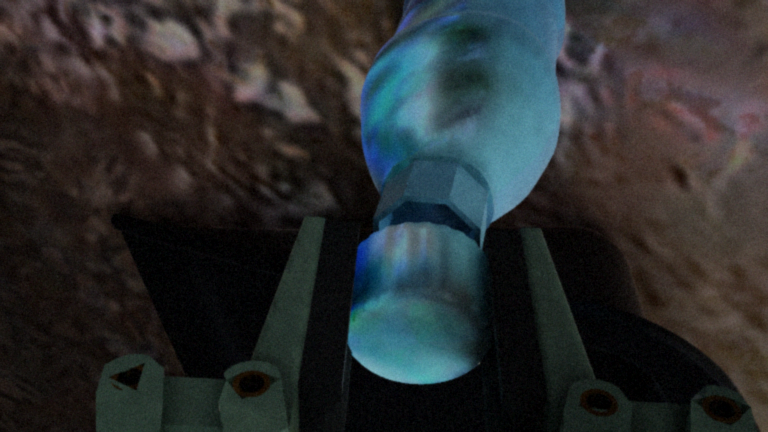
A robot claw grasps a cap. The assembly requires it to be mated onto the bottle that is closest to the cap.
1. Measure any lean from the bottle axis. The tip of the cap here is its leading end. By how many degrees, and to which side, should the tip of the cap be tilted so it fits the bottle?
10° to the right
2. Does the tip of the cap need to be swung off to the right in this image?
Yes.
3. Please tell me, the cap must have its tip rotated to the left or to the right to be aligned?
To the right.
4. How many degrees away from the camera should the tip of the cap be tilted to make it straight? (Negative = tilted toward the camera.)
7°
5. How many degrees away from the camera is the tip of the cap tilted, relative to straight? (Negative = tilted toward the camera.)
-7°
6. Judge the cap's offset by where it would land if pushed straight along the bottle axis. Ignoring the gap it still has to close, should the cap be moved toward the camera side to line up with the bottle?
Yes
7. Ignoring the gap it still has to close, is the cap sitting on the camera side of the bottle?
No
